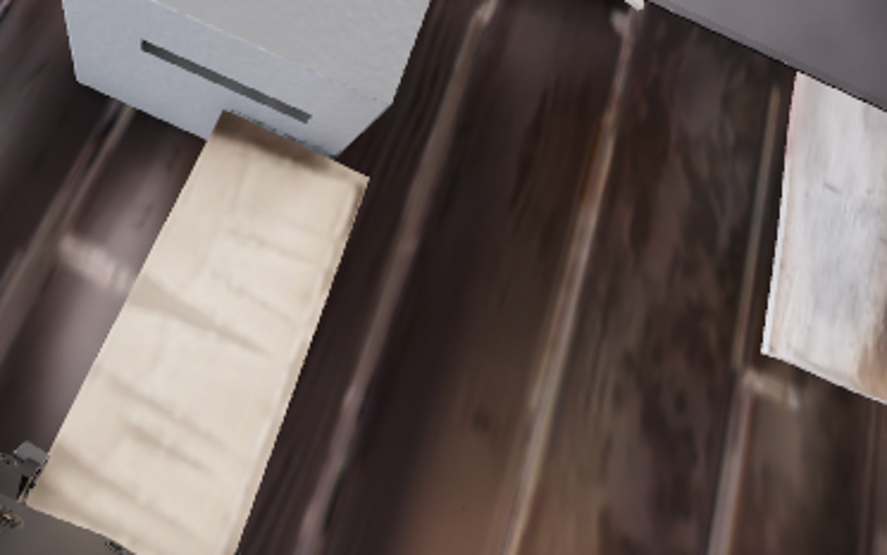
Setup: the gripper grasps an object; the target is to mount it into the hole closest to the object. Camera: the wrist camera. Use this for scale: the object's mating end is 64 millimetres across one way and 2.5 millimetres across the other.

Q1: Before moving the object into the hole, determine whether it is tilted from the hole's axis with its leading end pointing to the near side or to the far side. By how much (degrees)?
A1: Far side, 5.9°
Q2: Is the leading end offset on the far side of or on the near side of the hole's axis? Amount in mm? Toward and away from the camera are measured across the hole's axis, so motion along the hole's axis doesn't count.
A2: Far side, 19 mm
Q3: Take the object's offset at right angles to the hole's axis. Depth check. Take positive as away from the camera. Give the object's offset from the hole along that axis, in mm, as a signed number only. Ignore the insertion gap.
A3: +19
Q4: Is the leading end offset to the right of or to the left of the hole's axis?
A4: Right
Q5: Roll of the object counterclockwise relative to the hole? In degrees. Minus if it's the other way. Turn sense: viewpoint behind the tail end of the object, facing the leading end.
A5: 0.1
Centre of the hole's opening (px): [224, 81]
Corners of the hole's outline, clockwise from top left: [141, 39], [313, 115], [306, 124], [141, 50]
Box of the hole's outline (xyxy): [141, 39, 313, 124]
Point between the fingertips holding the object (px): [130, 527]
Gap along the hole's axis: 2 mm
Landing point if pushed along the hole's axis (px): [296, 139]
